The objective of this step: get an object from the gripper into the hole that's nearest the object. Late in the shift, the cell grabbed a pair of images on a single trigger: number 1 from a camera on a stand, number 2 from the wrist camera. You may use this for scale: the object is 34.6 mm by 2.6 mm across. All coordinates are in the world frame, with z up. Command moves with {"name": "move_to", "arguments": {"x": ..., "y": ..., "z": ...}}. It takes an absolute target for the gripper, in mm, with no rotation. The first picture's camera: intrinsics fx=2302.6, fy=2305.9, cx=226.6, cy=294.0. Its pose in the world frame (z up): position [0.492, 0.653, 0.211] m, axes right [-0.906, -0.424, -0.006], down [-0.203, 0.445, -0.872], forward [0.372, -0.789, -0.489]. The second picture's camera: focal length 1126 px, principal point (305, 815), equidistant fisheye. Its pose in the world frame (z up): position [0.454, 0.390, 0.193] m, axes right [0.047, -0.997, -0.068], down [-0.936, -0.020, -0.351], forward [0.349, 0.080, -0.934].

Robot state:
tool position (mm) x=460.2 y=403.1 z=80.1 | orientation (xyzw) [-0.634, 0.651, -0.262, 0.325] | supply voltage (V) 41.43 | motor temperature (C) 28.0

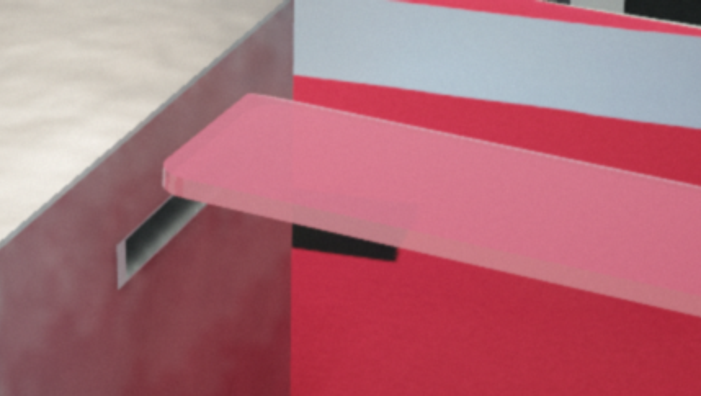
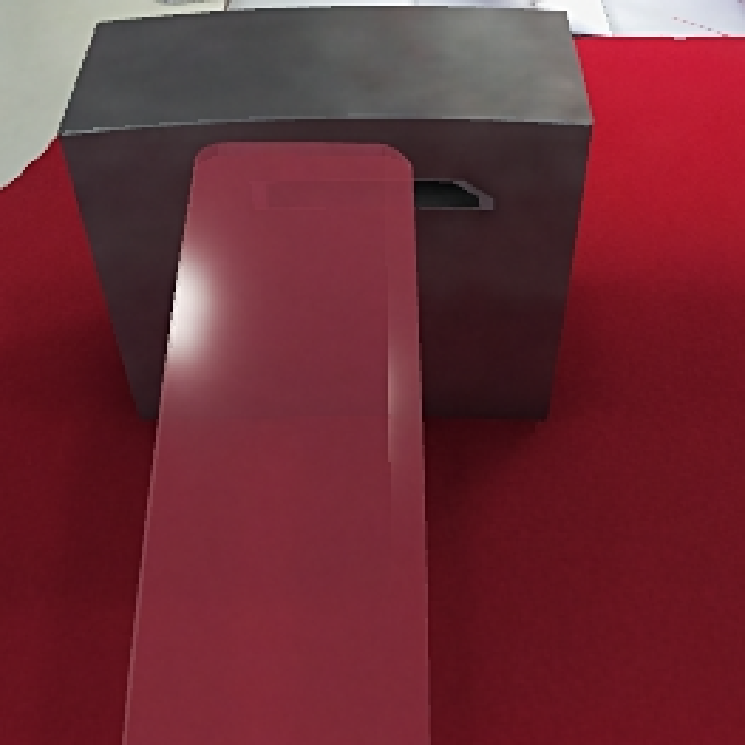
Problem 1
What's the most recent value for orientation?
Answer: [-0.634, 0.651, -0.262, 0.325]

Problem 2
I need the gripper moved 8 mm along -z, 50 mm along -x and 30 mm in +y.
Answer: {"name": "move_to", "arguments": {"x": 410.2, "y": 433.1, "z": 72.1}}

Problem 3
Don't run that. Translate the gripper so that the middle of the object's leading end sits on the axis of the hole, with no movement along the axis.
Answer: {"name": "move_to", "arguments": {"x": 460.2, "y": 392.5, "z": 63.6}}
